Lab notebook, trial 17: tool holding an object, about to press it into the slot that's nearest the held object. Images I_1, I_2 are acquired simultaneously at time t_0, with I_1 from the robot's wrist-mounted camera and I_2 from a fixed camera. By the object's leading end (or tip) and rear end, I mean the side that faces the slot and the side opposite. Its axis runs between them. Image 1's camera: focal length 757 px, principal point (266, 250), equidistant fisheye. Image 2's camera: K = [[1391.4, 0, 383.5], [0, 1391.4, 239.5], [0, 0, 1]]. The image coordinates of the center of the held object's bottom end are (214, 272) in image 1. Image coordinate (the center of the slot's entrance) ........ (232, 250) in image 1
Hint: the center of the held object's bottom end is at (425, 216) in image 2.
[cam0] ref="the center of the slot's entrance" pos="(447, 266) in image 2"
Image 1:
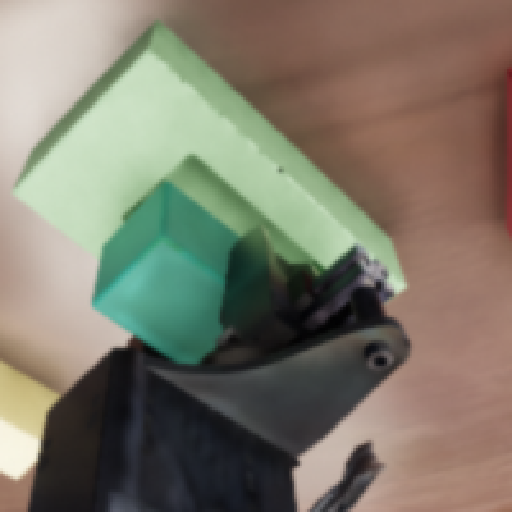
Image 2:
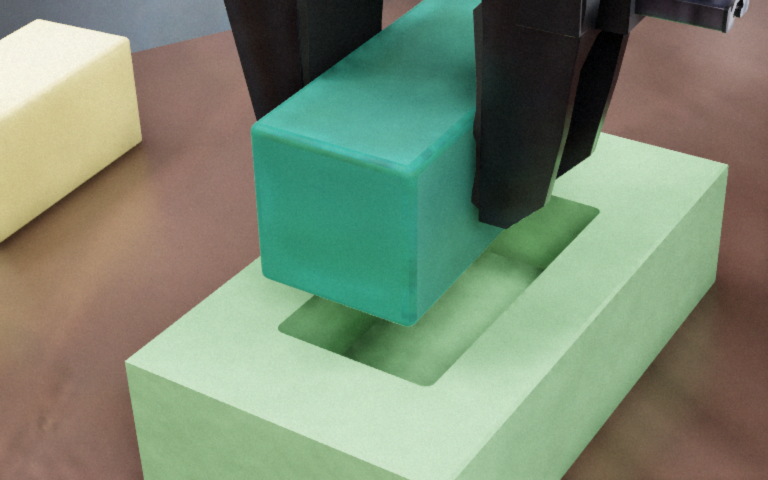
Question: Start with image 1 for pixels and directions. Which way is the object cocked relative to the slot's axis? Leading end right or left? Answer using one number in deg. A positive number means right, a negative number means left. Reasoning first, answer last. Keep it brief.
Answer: Leading end at (214, 272)
20 mm back along its center line: (215, 315)
If it were straight, that would be at (213, 316)
The difference has a component of 1.5 px right
At about 3.73 px/mm, that's 1.5 / 3.73 = 0.4 mm
Its rear end leans asin(0.4 / 20) = 1° that way, so its leading end points left
Answer: -1
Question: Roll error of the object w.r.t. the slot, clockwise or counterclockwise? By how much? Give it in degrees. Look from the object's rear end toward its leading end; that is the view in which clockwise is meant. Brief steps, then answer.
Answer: Across its leading end, its midline runs from (132, 212) to (288, 326)
Matched to the slot, that would run from (135, 209) to (285, 328)
So it's rolled about 2° counterclockwise
Answer: counterclockwise, 2 degrees
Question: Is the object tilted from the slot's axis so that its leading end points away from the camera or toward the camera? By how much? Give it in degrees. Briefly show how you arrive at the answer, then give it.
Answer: If it were straight, the object would be seen about 36° from end-on
It's seen about 35° from end-on
Its rear end leans 36 - 35 = 1° toward the camera, so its leading end points away from the camera
Answer: away, 1 degree
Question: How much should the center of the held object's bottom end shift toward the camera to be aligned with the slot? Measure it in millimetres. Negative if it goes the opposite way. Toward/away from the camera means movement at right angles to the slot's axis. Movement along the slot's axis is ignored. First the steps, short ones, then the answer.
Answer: Image 1: leading end at (214, 272), slot at (232, 250)
Image 2: leading end at (425, 216), slot at (447, 266)
Let g be the gap along the axis, d the offset away from image 1's camera, and s the offset to the right in image 1
s ≈ -5.3 mm
In image 1 it looks 6.4 mm out along the axis: 0.56 g + 0.83 d + 0.02 s = 6.4
In image 2 it looks 8.7 mm out along the axis: 0.83 g - 0.13 d - 0.54 s = 8.7
Solving: g = 7.5 mm, d = 2.8 mm
Answer: 2.8
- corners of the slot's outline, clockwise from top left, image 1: (119, 218), (191, 151), (337, 279), (266, 333)
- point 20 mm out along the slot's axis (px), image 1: (233, 290)
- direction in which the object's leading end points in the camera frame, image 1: [-0.07, -0.55, 0.83]
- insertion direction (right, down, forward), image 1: [-0.05, -0.56, 0.83]
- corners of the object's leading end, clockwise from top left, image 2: (257, 279), (435, 124), (572, 160), (411, 332)
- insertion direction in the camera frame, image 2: [0.03, 0.84, 0.54]
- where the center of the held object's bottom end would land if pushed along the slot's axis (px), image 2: (425, 252)
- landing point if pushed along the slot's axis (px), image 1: (214, 257)
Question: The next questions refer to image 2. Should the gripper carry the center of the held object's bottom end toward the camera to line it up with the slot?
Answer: yes
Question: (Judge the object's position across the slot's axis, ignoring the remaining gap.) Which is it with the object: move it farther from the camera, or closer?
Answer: Move it closer to the camera, 4.5 mm.
